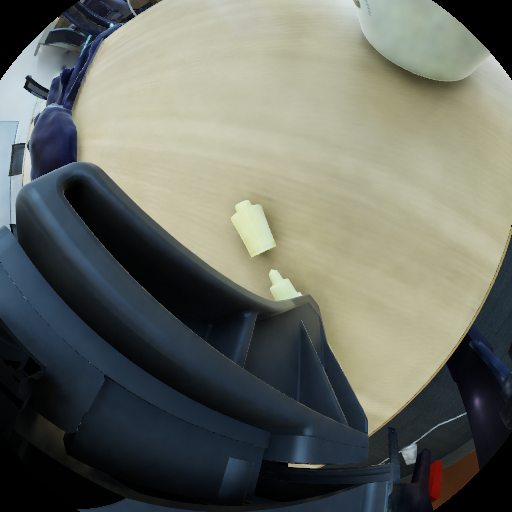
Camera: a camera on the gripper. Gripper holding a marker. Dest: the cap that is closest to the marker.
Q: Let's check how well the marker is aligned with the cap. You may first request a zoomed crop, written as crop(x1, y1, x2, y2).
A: crop(220, 210, 320, 310)
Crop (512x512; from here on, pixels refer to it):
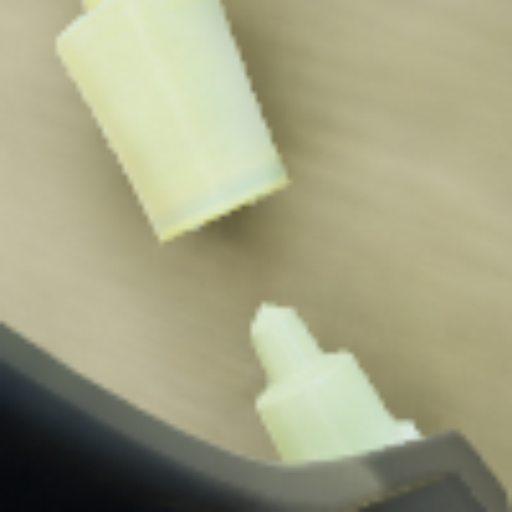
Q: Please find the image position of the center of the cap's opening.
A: [225, 213]
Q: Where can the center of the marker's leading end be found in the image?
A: [261, 304]
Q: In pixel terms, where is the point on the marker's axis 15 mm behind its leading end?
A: [329, 426]
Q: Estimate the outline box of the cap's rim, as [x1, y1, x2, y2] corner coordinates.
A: [173, 188, 278, 237]
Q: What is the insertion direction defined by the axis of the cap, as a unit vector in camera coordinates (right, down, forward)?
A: [-0.42, -0.91, 0.01]
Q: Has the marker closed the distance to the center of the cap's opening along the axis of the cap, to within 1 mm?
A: no
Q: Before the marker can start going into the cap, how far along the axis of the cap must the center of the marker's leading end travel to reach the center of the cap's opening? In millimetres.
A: 10.4 mm
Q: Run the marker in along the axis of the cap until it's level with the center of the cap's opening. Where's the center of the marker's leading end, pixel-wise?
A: [220, 215]
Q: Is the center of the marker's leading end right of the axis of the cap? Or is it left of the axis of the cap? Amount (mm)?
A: left, 0.6 mm
